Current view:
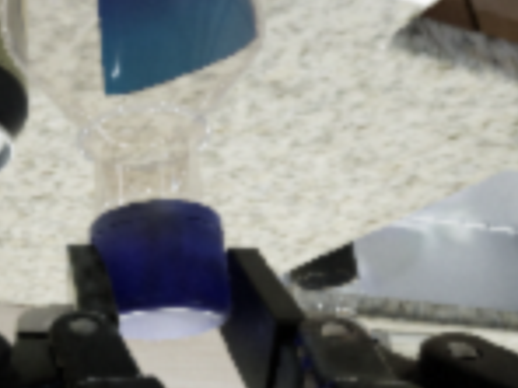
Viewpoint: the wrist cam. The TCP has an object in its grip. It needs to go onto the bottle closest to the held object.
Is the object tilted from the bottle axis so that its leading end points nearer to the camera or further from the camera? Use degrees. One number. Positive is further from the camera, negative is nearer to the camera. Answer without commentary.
2
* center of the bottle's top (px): (149, 211)
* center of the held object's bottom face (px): (154, 227)
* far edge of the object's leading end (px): (156, 251)
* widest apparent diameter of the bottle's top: 109 px
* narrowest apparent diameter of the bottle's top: 42 px
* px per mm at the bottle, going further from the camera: 1.6
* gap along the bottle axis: 4 mm
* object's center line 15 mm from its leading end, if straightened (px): (159, 289)
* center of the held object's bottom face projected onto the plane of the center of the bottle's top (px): (152, 210)
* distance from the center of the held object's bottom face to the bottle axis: 1 mm
